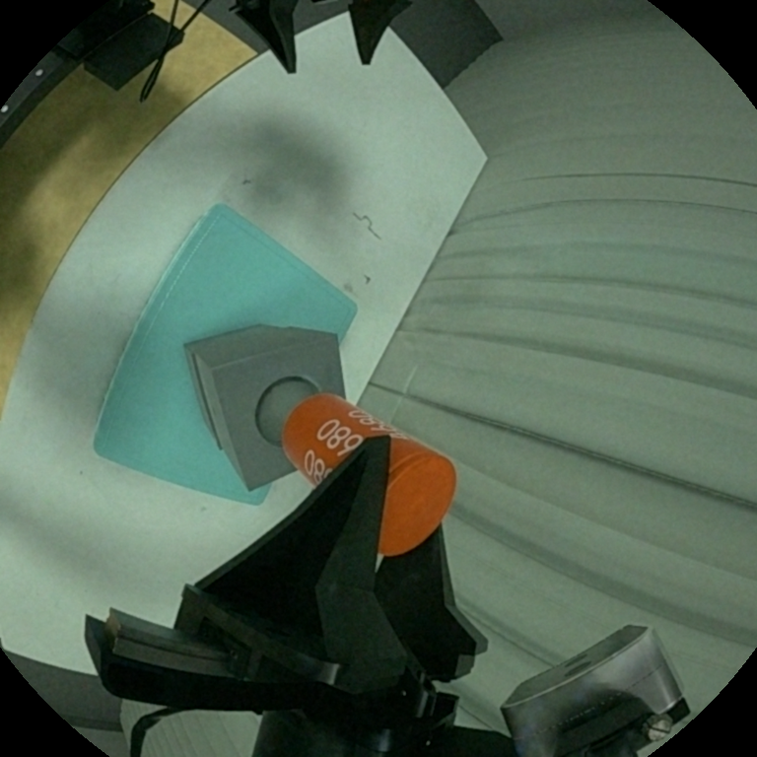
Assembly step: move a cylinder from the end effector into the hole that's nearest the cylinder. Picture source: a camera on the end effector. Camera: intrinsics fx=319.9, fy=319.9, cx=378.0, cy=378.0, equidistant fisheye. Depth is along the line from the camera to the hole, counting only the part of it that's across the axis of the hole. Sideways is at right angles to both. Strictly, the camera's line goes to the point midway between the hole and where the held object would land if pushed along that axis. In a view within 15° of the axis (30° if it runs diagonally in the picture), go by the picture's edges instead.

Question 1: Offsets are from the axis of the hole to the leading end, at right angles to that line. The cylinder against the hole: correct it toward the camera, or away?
away
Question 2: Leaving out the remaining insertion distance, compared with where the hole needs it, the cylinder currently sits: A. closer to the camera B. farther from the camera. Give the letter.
A
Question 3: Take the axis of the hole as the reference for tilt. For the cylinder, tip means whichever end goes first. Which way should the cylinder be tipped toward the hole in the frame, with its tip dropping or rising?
dropping
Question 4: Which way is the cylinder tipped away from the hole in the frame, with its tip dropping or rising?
rising
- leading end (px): (319, 432)
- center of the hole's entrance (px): (291, 413)
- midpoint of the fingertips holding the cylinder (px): (401, 465)
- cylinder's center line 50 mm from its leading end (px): (372, 474)
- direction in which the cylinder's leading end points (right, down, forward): [-0.60, -0.25, 0.76]
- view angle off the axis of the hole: 31 degrees
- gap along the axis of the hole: 43.2 mm
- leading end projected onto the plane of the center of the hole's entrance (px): (288, 410)
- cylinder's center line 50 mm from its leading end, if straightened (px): (376, 469)
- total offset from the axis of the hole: 3.0 mm
